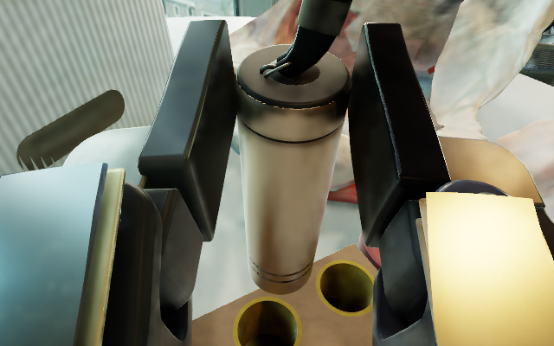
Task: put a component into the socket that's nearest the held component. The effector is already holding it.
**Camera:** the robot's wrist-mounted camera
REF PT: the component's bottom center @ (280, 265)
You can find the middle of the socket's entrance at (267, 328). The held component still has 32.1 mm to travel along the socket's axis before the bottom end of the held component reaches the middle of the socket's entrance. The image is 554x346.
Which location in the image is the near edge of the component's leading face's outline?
(278, 296)
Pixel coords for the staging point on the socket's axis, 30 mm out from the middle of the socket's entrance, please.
(268, 293)
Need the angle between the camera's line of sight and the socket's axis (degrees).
24
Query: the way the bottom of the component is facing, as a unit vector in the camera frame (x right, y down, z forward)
[-0.03, 0.67, 0.74]
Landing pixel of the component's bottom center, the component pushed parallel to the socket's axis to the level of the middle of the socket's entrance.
(277, 304)
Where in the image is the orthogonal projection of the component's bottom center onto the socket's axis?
(268, 290)
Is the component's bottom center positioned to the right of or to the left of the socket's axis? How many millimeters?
3.9 mm right
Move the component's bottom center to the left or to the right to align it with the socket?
Left
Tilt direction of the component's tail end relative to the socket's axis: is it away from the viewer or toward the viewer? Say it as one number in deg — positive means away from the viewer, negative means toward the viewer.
-6
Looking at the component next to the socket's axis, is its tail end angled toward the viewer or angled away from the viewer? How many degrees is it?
6° toward
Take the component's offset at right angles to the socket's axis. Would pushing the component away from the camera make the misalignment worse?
Yes
